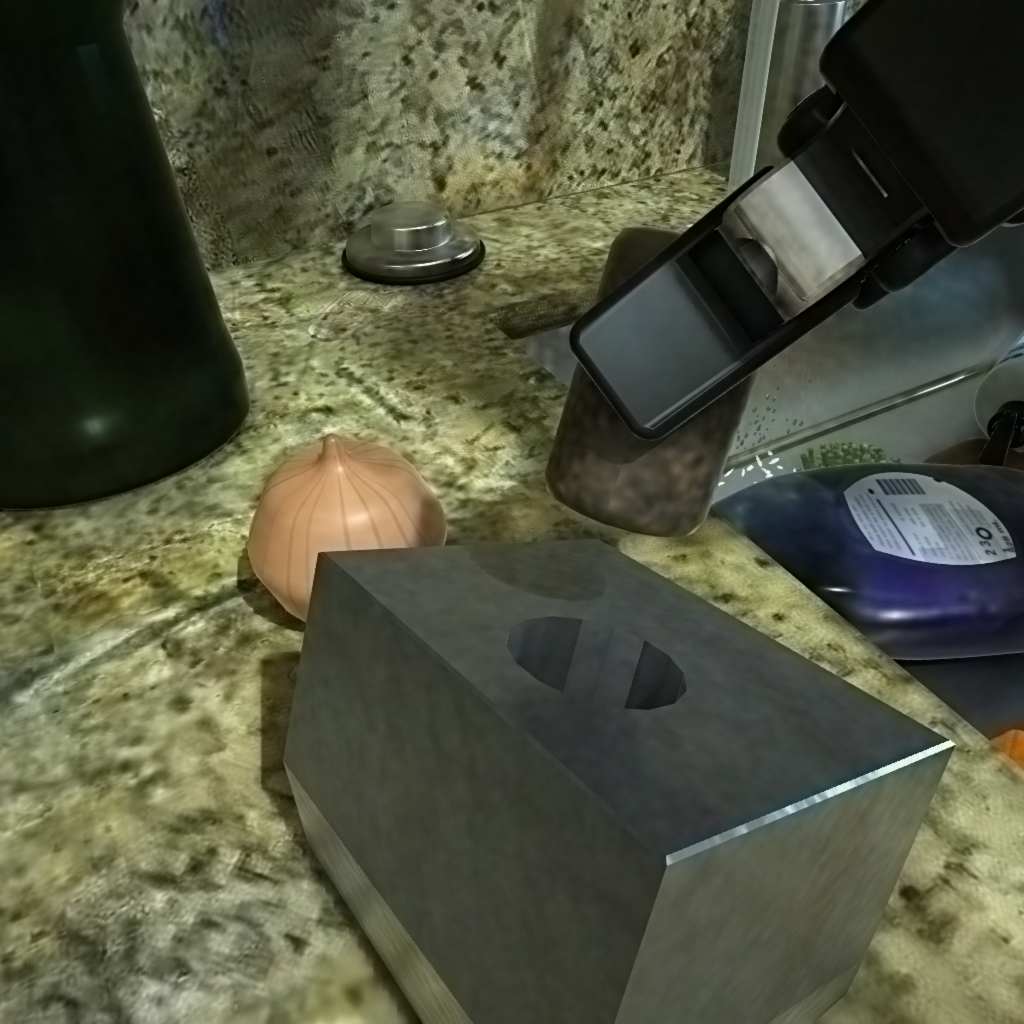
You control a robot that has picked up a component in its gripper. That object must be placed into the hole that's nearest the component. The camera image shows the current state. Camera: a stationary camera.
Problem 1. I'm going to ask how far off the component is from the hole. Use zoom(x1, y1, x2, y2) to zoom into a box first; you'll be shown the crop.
zoom(410, 350, 810, 750)
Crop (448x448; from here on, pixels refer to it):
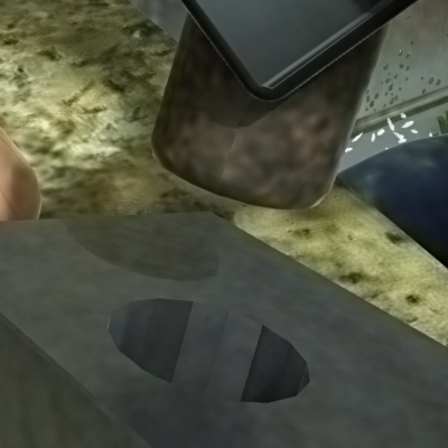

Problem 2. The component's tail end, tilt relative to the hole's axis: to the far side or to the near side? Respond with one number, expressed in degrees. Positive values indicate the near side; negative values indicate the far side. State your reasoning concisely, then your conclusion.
If it were straight, the component would be seen about 75° from end-on
It's seen about 76° from end-on
Its tail end leans 76 - 75 = 1° to the far side, so its leading end points to the near side
=> -1

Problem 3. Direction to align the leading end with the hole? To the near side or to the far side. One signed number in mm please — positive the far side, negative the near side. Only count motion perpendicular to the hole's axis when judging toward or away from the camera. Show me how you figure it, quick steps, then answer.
Leading end at (233, 183), hole at (208, 346)
Gap along the axis ≈ 23.5 mm
Pushed straight in, it lands at (197, 314)
Its miss has a component of 26.6 px to the far side
Scale that way ≈ 2.51 px/mm
Offset = 26.6 / 2.51 = 10.6 mm
=> -10.6

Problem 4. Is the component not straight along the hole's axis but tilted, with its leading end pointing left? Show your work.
Leading end at (233, 183)
10 mm back along its center line: (252, 124)
If it were straight, that would be at (249, 124)
The difference has a component of 2.6 px right
At about 6.41 px/mm, that's 2.6 / 6.41 = 0.4 mm
Its tail end leans asin(0.4 / 10) = 2° that way, so its leading end points left
=> Yes
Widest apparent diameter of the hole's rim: 209 px
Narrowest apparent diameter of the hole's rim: 88 px
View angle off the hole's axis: 65°
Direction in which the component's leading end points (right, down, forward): [-0.26, 0.93, 0.27]
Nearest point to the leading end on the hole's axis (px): (248, 206)
